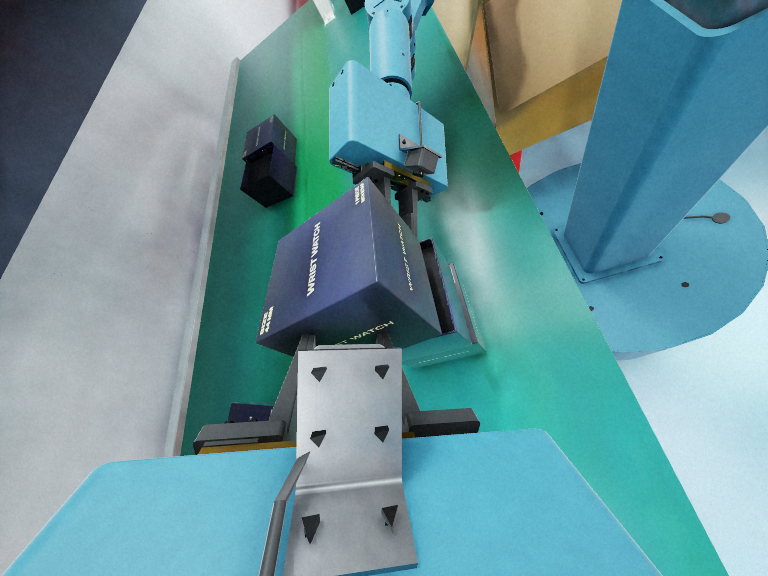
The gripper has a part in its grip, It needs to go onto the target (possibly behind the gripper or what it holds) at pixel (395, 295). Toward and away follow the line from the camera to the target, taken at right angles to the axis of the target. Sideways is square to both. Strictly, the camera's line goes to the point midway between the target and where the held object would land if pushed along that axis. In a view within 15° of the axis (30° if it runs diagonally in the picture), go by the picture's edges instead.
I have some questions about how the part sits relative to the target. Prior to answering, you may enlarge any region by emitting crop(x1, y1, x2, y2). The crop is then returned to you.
crop(240, 230, 490, 480)
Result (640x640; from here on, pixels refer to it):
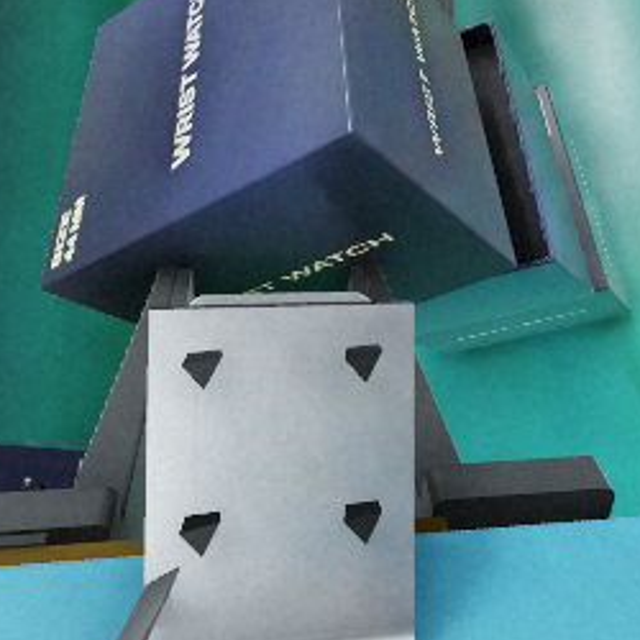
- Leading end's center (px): (357, 188)
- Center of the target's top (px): (397, 168)
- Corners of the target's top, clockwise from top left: (278, 99), (492, 15), (557, 262), (300, 325)
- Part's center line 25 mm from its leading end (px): (309, 152)
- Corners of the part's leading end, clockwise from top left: (253, 135), (458, 23), (518, 268), (248, 366)
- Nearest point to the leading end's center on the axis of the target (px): (378, 154)
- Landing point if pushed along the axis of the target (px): (377, 200)
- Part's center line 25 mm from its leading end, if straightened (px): (318, 164)
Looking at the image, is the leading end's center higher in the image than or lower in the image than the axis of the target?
Lower
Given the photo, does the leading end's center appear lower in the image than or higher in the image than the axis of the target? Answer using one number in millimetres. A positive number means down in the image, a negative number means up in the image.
13
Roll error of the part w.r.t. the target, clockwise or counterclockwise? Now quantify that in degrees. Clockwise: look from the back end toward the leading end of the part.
4 degrees counterclockwise
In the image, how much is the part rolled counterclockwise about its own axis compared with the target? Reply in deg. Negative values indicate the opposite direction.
4
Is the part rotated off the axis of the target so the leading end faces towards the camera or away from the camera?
Towards
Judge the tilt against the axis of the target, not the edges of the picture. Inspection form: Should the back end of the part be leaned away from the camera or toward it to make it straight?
The back end should be leaned 14° toward the camera.
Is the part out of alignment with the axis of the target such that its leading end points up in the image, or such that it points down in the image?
Down
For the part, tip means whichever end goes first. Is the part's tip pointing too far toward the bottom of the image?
Yes
